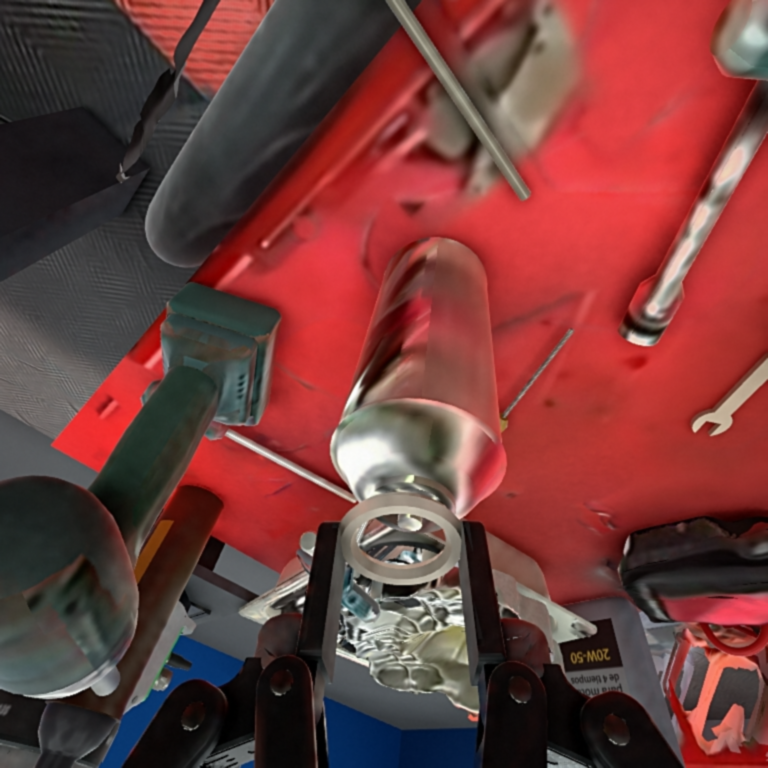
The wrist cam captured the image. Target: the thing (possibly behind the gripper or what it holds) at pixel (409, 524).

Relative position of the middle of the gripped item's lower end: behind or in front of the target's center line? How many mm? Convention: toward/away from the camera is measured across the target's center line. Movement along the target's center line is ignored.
0.5 mm behind

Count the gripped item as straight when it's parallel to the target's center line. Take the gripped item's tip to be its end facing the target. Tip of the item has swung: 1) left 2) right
1

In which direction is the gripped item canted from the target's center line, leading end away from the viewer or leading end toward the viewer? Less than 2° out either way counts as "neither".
away

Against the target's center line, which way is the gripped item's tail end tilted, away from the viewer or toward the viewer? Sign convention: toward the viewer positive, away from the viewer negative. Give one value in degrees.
9.3

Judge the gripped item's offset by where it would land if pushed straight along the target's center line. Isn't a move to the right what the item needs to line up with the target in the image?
Yes

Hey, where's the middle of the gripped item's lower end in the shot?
[401, 533]

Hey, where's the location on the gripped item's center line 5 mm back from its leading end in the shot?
[400, 547]

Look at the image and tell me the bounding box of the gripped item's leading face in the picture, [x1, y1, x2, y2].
[339, 489, 462, 571]

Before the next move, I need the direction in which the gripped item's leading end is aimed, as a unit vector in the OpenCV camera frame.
[0.05, -0.52, 0.85]

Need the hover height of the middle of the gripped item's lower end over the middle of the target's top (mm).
3.6

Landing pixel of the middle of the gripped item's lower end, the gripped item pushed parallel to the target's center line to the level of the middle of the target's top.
[402, 524]

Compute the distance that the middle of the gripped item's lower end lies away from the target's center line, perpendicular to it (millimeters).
2.5
